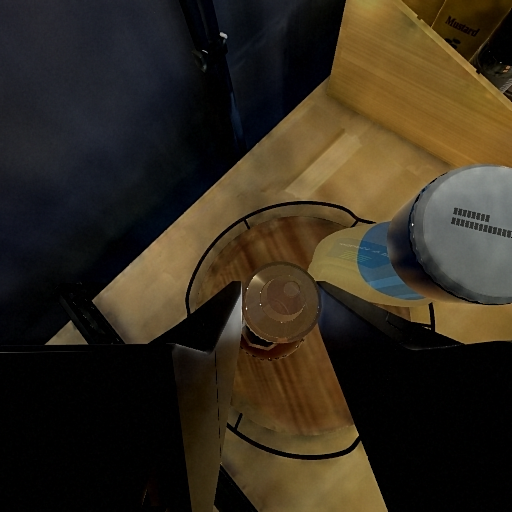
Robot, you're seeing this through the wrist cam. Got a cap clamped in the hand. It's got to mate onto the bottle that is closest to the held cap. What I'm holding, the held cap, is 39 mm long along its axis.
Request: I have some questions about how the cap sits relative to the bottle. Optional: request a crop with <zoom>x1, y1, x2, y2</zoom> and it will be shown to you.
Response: <zoom>200, 220, 370, 390</zoom>
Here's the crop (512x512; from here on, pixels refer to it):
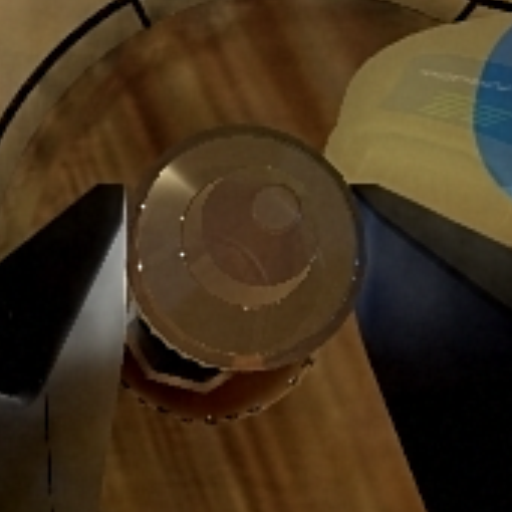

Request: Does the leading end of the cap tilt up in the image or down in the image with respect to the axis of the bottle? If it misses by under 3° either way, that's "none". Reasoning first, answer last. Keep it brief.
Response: Leading end at (232, 256)
30 mm back along its center line: (262, 222)
If it were straight, that would be at (224, 263)
The difference has a component of 40.9 px up in the image
At about 9.73 px/mm, that's 40.9 / 9.73 = 4.2 mm
Its rear end leans asin(4.2 / 30) = 8° that way, so its leading end points down in the image
Final answer: down

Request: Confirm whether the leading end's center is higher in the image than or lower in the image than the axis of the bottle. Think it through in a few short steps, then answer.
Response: Leading end at (232, 256), bottle at (191, 313)
Gap along the axis ≈ 18.9 mm
Pushed straight on, it lands at (235, 253)
Its miss has a component of 60.2 px up in the image
Scale that way ≈ 6.24 px/mm
Offset = 60.2 / 6.24 = 9.6 mm
Final answer: higher

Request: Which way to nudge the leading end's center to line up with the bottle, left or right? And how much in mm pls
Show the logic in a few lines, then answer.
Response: Leading end at (232, 256), bottle at (191, 313)
Gap along the axis ≈ 18.9 mm
Pushed straight on, it lands at (235, 253)
Its miss has a component of 43.8 px right
Scale that way ≈ 6.1 px/mm
Offset = 43.8 / 6.1 = 7.2 mm
Final answer: left, 7.2 mm

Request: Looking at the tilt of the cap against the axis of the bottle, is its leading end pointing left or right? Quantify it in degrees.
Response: left, 8°

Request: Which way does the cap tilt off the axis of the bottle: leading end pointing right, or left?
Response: left
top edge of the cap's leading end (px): (229, 151)
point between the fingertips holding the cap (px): (218, 221)
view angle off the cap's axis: 9°
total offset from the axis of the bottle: 12.0 mm
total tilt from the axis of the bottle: 11°
